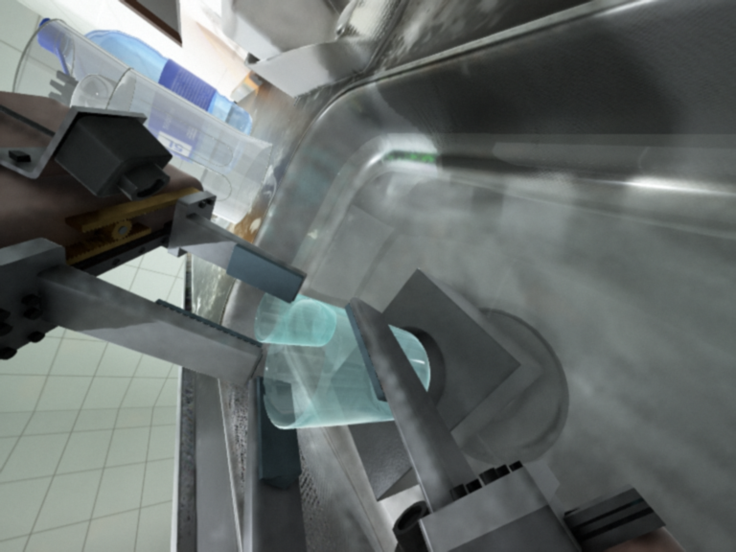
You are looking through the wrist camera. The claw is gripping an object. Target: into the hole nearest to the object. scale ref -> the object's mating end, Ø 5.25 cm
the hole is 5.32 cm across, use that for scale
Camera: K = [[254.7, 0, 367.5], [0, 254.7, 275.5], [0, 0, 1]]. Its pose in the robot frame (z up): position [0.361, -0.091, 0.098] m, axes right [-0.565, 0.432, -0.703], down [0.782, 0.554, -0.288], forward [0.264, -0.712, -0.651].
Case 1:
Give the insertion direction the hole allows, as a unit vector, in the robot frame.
[0.00, 0.00, -1.00]
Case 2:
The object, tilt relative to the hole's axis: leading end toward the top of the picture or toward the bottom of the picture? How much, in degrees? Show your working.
Leading end at (396, 372)
50 mm back along its center line: (330, 362)
If it were straight, that would be at (332, 367)
The difference has a component of 4.9 px toward the top of the picture
At about 2.17 px/mm, that's 4.9 / 2.17 = 2.3 mm
Its tail end leans asin(2.3 / 50) = 3° that way, so its leading end points toward the bottom of the picture
Answer: 3° down
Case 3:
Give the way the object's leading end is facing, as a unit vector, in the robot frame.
[0.00, 0.06, -1.00]
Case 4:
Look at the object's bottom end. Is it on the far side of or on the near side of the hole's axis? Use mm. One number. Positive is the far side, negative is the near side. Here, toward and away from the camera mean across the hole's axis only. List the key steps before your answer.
Leading end at (396, 372), hole at (406, 369)
Gap along the axis ≈ 3.9 mm
Pushed straight in, it lands at (400, 372)
Its miss has a component of 5.3 px to the far side
Scale that way ≈ 1.3 px/mm
Offset = 5.3 / 1.3 = 4.1 mm
Answer: 4.1
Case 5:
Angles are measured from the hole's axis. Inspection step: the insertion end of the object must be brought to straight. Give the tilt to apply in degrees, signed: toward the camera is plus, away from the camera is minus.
-2°
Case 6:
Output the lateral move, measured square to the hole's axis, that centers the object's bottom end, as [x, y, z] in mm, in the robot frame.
[-4.1, 1.6, 0.0]
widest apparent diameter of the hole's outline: 93 px
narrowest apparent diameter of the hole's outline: 71 px
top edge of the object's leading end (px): (399, 331)
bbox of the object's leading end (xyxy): [369, 331, 431, 418]
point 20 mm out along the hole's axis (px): (384, 368)
